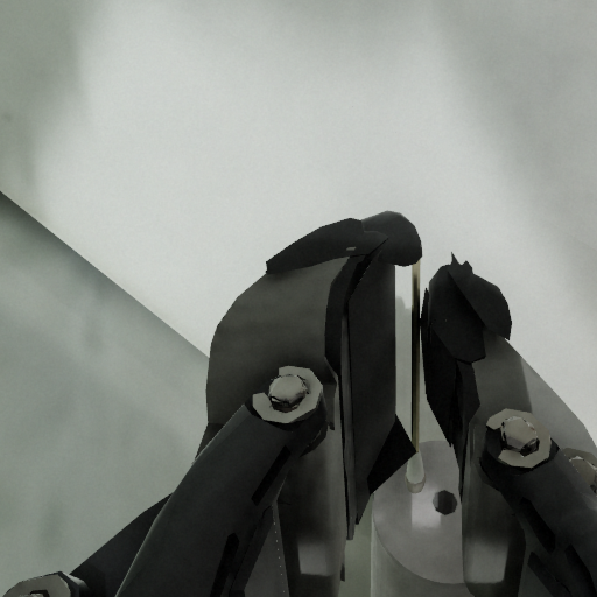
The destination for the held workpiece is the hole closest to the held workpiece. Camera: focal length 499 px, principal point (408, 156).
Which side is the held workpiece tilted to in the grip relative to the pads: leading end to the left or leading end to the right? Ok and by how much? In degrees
0 degrees
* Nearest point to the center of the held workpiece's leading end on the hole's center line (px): (446, 489)
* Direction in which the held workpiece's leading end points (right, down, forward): [0.00, 0.97, 0.24]
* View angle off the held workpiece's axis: 42 degrees

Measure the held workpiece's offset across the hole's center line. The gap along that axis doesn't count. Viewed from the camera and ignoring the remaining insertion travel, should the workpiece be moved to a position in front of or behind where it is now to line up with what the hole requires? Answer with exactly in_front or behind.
behind

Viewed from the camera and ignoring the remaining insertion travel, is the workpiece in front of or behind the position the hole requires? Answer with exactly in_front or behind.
in_front
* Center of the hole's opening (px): (444, 502)
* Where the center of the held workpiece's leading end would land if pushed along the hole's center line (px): (414, 503)
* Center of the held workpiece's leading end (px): (415, 490)

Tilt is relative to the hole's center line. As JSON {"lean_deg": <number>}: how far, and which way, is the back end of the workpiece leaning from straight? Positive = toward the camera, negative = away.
{"lean_deg": -5}

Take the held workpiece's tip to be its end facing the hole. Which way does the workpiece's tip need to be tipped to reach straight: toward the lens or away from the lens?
Away from the lens, by 5°.
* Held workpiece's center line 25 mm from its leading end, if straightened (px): (419, 418)
